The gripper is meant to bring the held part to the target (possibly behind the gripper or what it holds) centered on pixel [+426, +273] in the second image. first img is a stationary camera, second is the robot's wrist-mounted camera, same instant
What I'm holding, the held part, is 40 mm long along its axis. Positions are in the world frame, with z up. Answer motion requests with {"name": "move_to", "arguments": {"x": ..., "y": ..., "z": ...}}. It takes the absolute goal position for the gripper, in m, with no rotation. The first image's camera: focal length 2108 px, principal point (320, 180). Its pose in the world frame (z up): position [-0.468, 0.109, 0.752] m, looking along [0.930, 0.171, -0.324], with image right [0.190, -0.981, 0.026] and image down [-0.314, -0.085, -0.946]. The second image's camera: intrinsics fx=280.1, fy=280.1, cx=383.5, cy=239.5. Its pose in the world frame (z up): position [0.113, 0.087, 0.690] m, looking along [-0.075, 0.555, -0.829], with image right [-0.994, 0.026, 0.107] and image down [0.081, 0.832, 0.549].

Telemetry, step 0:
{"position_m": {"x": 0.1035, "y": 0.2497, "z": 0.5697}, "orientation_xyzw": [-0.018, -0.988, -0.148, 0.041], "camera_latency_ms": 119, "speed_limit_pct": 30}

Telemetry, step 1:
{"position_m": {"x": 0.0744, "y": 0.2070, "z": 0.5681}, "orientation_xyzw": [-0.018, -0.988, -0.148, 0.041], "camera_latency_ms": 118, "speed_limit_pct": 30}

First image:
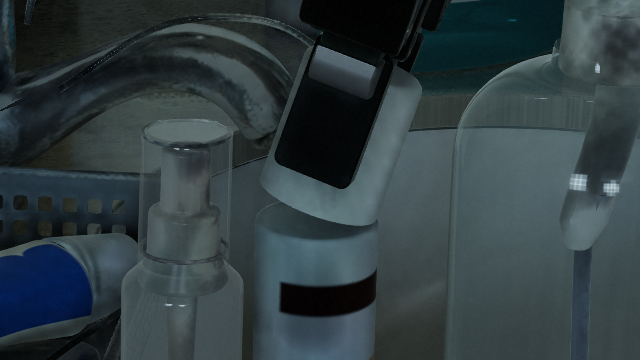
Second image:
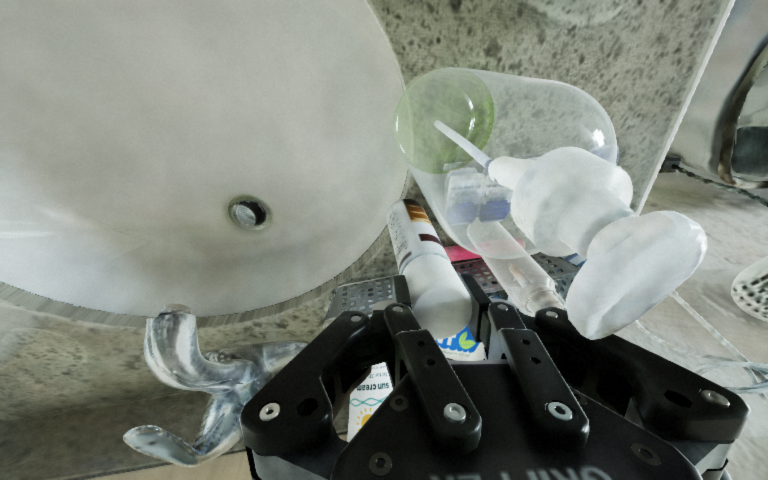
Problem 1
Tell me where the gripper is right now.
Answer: {"x": 0.0744, "y": 0.2070, "z": 0.5681}
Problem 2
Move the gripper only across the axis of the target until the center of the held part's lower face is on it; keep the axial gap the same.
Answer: {"name": "move_to", "arguments": {"x": 0.0744, "y": 0.2071, "z": 0.5681}}
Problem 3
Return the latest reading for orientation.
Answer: [-0.018, -0.988, -0.148, 0.041]
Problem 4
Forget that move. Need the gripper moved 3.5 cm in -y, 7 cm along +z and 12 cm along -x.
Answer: {"name": "move_to", "arguments": {"x": -0.0456, "y": 0.1720, "z": 0.6381}}
